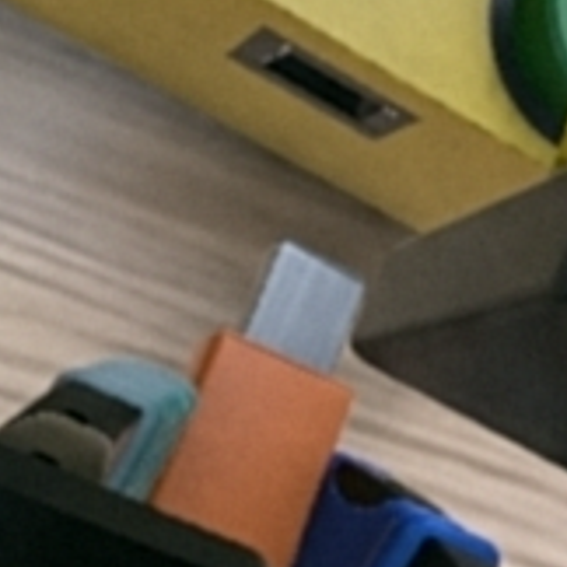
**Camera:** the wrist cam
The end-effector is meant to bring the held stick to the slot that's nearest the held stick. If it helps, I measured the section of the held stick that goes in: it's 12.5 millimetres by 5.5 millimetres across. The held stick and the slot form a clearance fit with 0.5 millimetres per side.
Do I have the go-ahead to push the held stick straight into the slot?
No. Turn the held stick 3° clockwise, as seen from its rear end. Shift the held stick 8.3 mm left and 1.2 mm farther from the camera. Then slide it straight in.
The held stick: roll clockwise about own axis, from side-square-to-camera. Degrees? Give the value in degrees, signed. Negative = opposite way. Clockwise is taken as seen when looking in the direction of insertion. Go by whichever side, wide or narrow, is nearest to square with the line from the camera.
16
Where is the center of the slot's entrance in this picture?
[322, 86]
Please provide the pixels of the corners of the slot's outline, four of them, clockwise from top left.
[263, 66], [285, 51], [381, 107], [356, 119]
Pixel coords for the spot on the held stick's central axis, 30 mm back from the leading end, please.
[233, 478]
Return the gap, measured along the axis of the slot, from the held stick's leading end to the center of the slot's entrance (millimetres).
21.9 mm
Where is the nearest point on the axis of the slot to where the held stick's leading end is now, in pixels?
[258, 236]
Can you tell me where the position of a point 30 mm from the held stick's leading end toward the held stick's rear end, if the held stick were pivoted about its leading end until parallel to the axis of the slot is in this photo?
[229, 477]
